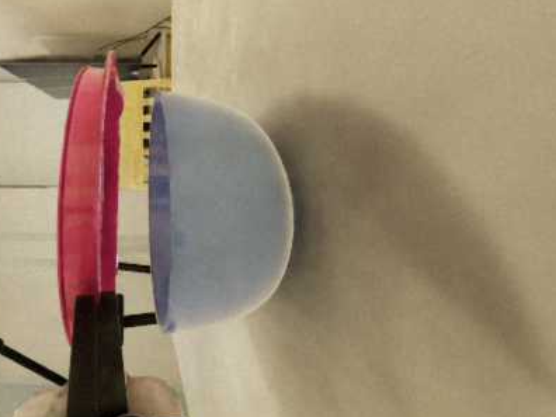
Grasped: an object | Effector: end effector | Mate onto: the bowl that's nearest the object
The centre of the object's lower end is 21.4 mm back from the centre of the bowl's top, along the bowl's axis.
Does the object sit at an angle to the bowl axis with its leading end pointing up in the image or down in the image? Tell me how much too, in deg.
0°

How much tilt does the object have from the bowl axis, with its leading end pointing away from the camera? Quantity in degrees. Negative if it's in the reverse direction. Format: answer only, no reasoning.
0
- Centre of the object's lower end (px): (123, 194)
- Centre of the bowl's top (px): (155, 201)
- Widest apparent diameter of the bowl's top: 242 px
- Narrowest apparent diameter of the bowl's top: 23 px
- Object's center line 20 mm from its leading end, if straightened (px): (91, 194)
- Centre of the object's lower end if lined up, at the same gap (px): (123, 200)
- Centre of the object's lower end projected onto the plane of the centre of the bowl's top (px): (157, 195)
